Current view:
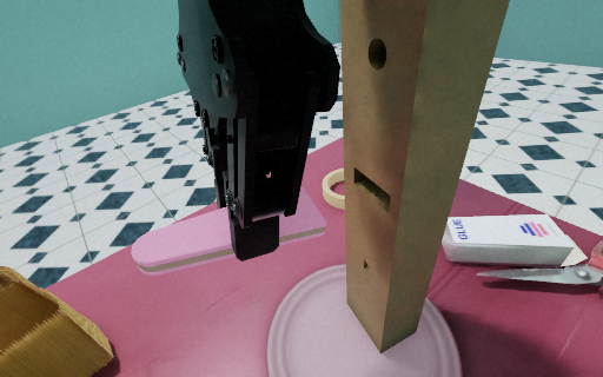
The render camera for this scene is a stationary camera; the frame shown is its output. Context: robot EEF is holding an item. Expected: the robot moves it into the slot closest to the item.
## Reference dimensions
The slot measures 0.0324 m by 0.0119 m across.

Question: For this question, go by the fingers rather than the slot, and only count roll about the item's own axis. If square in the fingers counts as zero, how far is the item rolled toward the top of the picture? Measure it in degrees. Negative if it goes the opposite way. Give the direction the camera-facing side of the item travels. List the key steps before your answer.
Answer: Across its leading end, its midline runs from (300, 188) to (326, 229)
Square in the fingers, that would run from (299, 194) to (326, 223)
So it's rolled about 14° toward the bottom of the picture
=> -14
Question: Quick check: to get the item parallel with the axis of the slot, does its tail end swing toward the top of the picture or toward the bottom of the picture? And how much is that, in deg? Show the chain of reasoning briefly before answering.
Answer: Leading end at (312, 207)
50 mm back along its center line: (211, 235)
If it were straight, that would be at (215, 246)
The difference has a component of 10.9 px toward the top of the picture
At about 2.22 px/mm, that's 10.9 / 2.22 = 4.9 mm
Its tail end leans asin(4.9 / 50) = 6° that way, so its leading end points toward the bottom of the picture
=> down, 6°
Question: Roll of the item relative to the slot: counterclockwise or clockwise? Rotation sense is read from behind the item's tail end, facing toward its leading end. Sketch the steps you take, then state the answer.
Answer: Across its leading end, its midline runs from (300, 188) to (326, 229)
Matched to the slot, that would run from (299, 192) to (326, 225)
So it's rolled about 9° clockwise
=> clockwise
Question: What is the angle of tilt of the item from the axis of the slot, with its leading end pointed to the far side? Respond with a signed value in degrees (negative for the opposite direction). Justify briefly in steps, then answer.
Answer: If it were straight, the item would be seen about 73° from end-on
It's seen about 68° from end-on
Its tail end leans 73 - 68 = 5° to the near side, so its leading end points to the far side
=> 5
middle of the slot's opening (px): (370, 188)
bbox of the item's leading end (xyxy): [299, 182, 327, 235]
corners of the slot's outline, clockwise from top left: (353, 166), (390, 195), (388, 213), (353, 183)
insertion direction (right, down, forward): [0.90, -0.33, 0.28]
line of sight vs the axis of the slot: 61°
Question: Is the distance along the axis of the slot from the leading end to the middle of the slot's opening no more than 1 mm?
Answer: no
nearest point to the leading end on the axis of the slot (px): (312, 212)
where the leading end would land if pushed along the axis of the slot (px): (370, 184)
